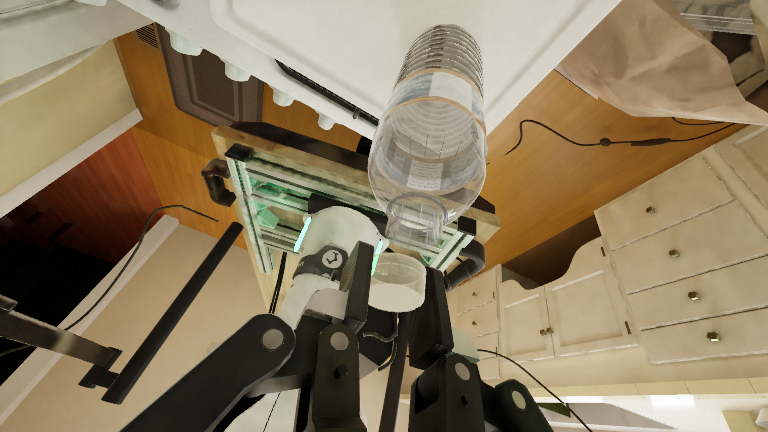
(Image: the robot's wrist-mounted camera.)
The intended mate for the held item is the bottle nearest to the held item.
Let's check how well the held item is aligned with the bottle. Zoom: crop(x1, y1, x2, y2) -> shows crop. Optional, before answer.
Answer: crop(320, 190, 460, 330)
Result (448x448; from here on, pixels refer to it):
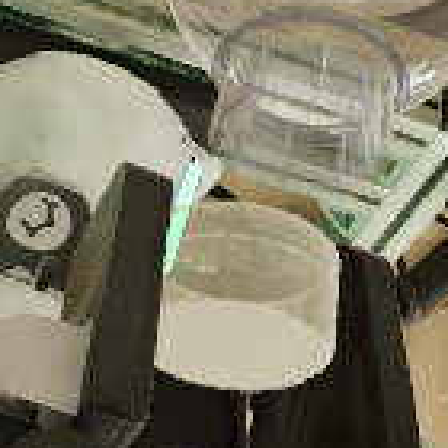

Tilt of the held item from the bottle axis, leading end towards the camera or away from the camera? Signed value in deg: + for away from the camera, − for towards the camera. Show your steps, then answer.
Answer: Leading end at (238, 258)
10 mm back along its center line: (230, 325)
If it were straight, that would be at (224, 325)
The difference has a component of 0.8 px towards the camera
At about 3.39 px/mm, that's 0.8 / 3.39 = 0.2 mm
Its back end leans asin(0.2 / 10) = 1° that way, so its leading end points away from the camera
Answer: +1

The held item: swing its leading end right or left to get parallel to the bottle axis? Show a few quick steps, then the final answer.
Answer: Leading end at (238, 258)
10 mm back along its center line: (230, 325)
If it were straight, that would be at (224, 325)
The difference has a component of 6.8 px right
At about 7.76 px/mm, that's 6.8 / 7.76 = 0.9 mm
Its back end leans asin(0.9 / 10) = 5° that way, so its leading end points left
Answer: right

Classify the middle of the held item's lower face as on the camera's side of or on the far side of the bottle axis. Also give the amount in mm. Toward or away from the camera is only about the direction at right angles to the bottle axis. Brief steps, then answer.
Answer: Leading end at (238, 258), bottle at (298, 144)
Gap along the axis ≈ 12.8 mm
Pushed straight on, it lands at (253, 181)
Its miss has a component of 45.4 px away from the camera
Scale that way ≈ 4.15 px/mm
Offset = 45.4 / 4.15 = 10.9 mm
Answer: 10.9 mm to the far side

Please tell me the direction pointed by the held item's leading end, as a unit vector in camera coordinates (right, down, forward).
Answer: [0.12, -0.74, 0.66]

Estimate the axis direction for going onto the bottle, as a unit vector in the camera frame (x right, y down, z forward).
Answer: [0.21, -0.74, 0.64]
